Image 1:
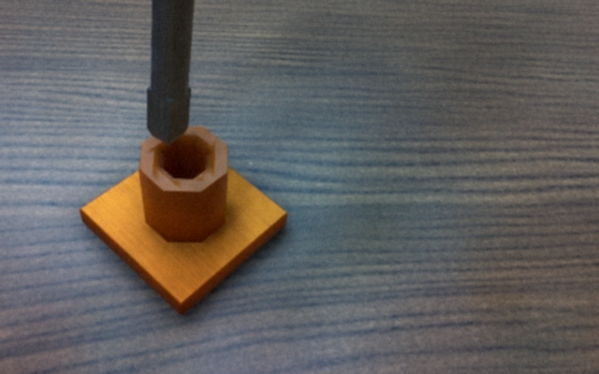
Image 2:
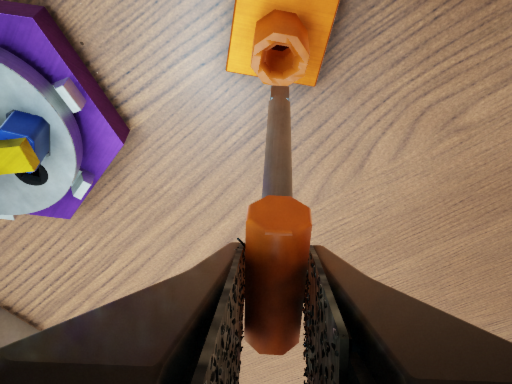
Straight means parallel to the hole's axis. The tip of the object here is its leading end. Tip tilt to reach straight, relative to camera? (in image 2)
8° toward the camera.

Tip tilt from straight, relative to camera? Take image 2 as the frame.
8° away from the camera.

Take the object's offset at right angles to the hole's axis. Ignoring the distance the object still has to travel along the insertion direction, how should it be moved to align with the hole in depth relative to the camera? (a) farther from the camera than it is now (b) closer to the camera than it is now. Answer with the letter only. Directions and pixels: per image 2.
b

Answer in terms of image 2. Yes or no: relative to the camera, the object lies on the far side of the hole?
Yes
